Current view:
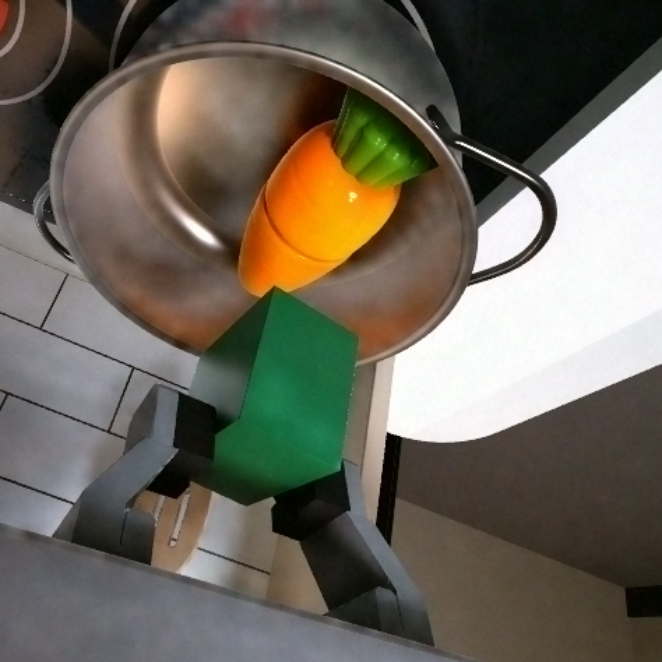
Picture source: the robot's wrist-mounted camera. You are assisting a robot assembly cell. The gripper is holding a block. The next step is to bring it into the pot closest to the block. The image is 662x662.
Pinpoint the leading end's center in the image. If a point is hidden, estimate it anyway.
(273, 346)
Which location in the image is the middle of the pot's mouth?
(247, 260)
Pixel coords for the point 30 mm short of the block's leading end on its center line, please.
(249, 443)
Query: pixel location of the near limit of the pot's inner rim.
(290, 64)
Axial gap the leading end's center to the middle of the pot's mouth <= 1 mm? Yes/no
no
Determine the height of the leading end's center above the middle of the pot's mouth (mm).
27.6 mm
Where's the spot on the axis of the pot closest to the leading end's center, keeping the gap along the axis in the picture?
(224, 335)
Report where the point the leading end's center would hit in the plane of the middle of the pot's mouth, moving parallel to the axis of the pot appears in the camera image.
(292, 270)
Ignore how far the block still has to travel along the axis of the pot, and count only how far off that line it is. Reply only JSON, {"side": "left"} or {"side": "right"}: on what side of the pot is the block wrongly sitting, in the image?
{"side": "right"}
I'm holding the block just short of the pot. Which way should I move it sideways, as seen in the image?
Left.
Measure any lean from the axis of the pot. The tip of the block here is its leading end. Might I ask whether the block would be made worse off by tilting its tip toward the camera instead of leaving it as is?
No
